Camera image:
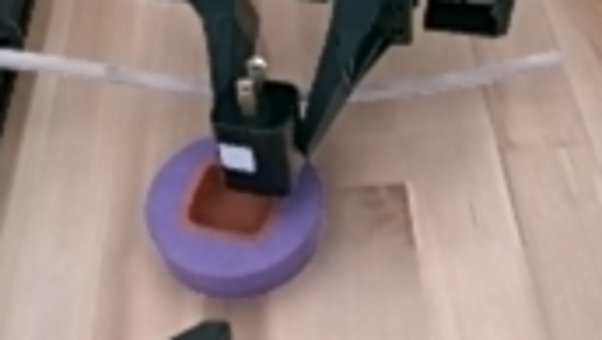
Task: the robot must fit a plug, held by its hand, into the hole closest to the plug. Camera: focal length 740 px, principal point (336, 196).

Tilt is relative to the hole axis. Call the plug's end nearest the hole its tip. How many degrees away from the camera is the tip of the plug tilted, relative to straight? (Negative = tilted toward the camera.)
-6°
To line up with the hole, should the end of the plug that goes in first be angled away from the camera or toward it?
away
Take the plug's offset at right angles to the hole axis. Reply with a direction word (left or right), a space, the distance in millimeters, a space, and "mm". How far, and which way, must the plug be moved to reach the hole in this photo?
left 15.3 mm
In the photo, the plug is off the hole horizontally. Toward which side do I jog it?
The left side
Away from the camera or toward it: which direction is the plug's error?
Away from the camera.
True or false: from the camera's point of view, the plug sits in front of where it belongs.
False
